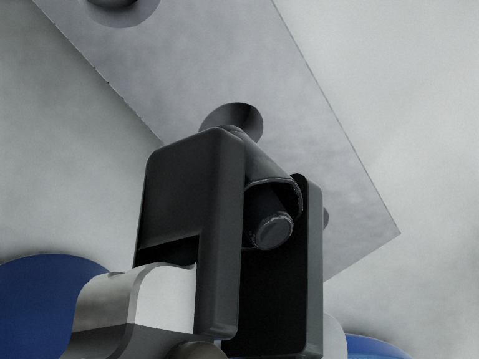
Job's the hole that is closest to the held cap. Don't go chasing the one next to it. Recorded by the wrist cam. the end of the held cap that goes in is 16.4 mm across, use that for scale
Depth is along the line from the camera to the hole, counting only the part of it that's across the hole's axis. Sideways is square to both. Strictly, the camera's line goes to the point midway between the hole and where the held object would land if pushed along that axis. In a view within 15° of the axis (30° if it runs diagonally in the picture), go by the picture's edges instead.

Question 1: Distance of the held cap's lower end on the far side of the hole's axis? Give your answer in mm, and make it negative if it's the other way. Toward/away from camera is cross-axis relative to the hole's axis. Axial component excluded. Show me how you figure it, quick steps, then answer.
Leading end at (218, 152), hole at (231, 132)
Gap along the axis ≈ 19.2 mm
Pushed straight in, it lands at (196, 107)
Its miss has a component of 37.8 px toward the camera
Scale that way ≈ 3.16 px/mm
Offset = 37.8 / 3.16 = 12.0 mm
Answer: -12.0
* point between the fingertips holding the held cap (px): (235, 172)
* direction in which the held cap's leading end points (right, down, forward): [-0.39, -0.58, 0.72]
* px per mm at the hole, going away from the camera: 3.0
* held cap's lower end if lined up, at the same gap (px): (255, 176)
